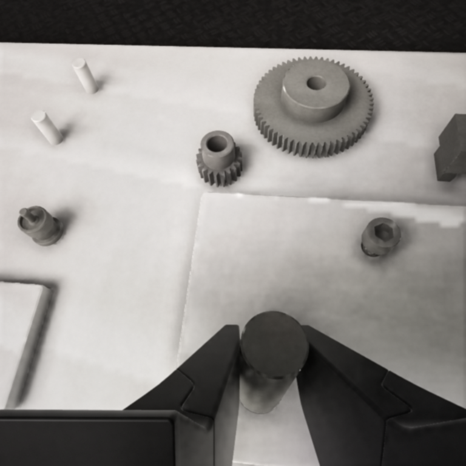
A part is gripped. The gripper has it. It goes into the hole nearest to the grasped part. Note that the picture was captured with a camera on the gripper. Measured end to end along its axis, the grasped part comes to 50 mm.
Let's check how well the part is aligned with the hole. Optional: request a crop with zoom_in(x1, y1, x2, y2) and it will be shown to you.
zoom_in(210, 300, 340, 430)
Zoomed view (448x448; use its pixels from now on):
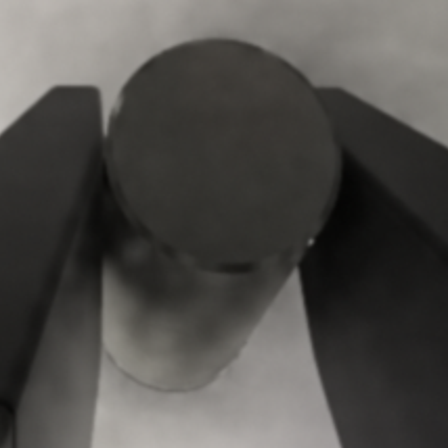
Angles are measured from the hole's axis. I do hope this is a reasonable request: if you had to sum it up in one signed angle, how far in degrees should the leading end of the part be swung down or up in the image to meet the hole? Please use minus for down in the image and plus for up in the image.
+10°
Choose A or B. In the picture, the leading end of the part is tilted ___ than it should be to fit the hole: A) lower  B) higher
A
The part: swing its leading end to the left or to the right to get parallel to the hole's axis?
right
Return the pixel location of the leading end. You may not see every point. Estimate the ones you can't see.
(171, 300)
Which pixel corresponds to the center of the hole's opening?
(172, 301)
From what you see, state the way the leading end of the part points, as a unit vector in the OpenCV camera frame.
[-0.01, 0.56, 0.83]
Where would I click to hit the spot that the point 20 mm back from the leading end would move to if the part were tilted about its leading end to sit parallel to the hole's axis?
(176, 293)
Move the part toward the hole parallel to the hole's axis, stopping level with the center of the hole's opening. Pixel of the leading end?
(170, 301)
